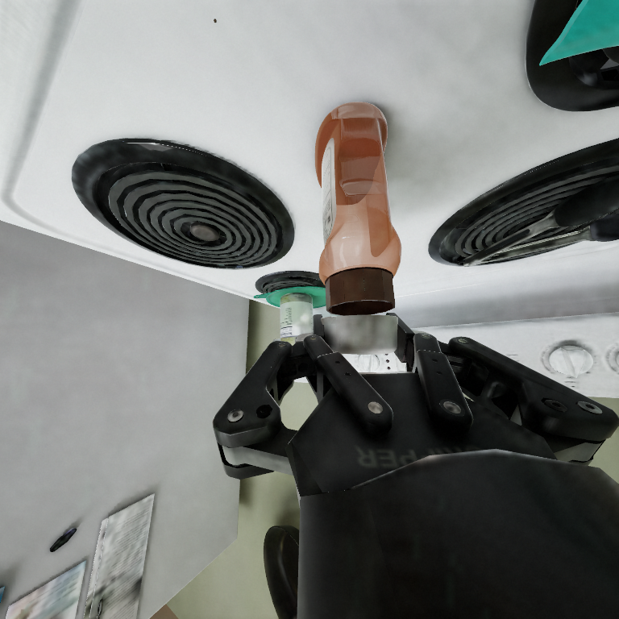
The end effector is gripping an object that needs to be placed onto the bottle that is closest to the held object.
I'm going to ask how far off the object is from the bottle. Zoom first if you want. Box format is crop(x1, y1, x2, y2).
crop(270, 250, 420, 400)
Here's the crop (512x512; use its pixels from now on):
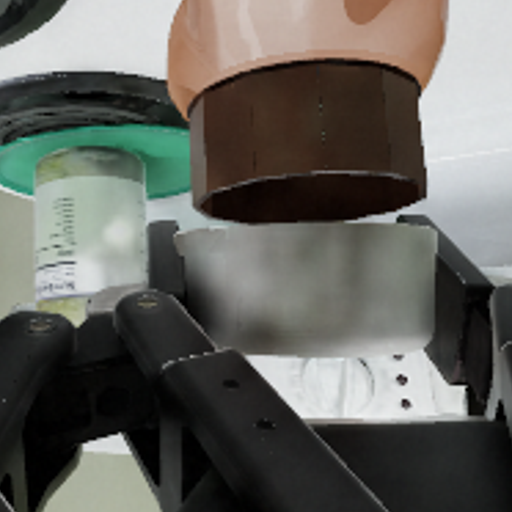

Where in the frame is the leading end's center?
(299, 233)

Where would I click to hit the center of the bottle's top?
(307, 203)

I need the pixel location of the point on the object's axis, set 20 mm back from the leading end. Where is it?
(302, 327)

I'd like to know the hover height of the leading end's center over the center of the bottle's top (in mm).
5.2 mm

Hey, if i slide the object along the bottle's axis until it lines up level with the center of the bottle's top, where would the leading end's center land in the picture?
(297, 209)

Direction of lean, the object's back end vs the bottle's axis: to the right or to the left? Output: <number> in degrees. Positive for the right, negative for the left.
-2

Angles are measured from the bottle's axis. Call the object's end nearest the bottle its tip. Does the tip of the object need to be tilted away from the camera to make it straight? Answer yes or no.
yes

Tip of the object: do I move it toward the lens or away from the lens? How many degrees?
Away from the lens, 7°

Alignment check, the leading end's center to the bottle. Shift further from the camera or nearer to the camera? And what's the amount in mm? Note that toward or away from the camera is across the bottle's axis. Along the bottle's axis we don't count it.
Unclear from this view: probably between 11.0 mm nearer and 0.0 mm. I'd look again from closer, or from another side.
